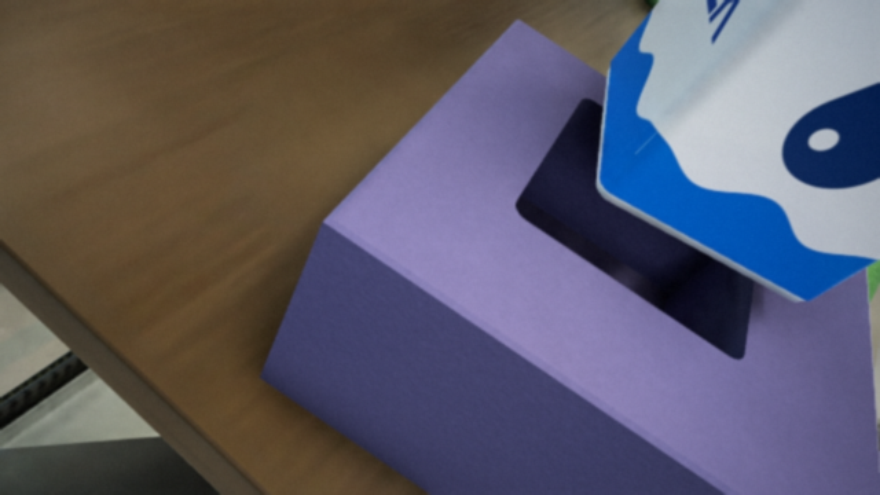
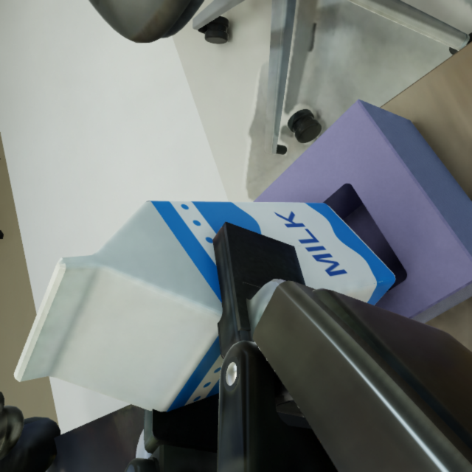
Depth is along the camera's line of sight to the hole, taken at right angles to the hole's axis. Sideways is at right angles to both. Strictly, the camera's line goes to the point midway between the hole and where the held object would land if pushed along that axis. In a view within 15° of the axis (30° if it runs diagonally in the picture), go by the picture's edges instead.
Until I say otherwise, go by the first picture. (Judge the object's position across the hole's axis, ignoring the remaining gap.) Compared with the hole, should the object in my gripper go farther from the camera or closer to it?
It should go closer to the camera.
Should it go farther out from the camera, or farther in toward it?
Farther in toward the camera, 6.2 mm.
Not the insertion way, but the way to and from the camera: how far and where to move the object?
6.2 mm closer to the camera
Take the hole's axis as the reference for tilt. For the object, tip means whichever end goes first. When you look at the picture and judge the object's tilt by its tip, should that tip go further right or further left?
The tip should go further right.
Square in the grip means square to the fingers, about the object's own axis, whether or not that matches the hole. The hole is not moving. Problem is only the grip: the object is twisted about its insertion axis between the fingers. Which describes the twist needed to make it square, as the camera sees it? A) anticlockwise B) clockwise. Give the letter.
B
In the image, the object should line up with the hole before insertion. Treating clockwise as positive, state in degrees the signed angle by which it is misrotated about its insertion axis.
-13°
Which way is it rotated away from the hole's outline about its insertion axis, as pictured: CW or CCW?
CCW
